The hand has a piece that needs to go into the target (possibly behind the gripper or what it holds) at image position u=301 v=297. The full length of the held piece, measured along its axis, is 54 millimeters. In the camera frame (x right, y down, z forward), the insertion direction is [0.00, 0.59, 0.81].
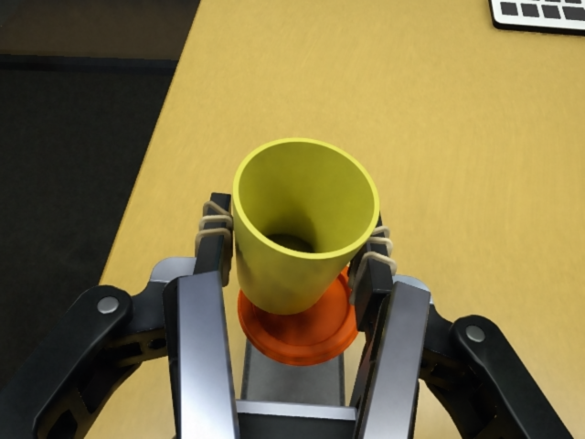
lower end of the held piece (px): (282, 272)
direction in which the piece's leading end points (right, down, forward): [-0.16, 0.55, 0.82]
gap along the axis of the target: 6.8 mm
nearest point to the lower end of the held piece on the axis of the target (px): (301, 289)
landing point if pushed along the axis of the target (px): (282, 280)
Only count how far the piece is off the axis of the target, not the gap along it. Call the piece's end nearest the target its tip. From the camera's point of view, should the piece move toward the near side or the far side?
Toward the near side.
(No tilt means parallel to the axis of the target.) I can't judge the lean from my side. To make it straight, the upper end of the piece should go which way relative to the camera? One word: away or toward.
away
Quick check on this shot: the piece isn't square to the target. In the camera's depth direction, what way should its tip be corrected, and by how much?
Toward the camera, 3°
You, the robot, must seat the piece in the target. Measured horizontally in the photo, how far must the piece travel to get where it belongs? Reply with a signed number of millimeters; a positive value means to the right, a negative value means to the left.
+7.6 mm
